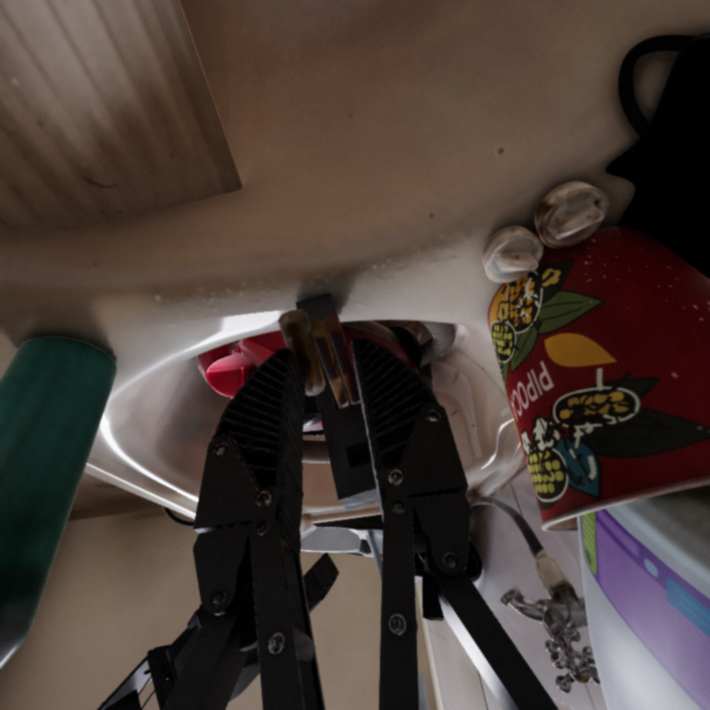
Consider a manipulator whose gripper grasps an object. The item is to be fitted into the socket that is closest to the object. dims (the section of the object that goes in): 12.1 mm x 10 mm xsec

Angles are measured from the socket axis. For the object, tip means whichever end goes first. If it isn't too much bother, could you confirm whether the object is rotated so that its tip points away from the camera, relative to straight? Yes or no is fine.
No
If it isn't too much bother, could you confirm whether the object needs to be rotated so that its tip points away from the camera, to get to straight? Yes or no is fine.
Yes
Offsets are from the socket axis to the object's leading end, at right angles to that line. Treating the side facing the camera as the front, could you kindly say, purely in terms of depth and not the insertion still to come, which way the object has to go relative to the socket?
Toward the back
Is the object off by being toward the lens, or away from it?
Toward the lens, 10.5 mm.
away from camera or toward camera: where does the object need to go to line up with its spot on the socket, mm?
away from camera, 10.5 mm
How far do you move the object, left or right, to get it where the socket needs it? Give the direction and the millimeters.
2.5 mm left
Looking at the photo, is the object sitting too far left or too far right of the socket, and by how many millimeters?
Too far right, 2.5 mm
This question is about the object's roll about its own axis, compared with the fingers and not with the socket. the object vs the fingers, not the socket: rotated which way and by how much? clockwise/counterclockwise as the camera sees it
counterclockwise, 7°
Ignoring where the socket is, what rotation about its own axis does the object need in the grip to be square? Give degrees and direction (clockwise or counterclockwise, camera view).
7° clockwise
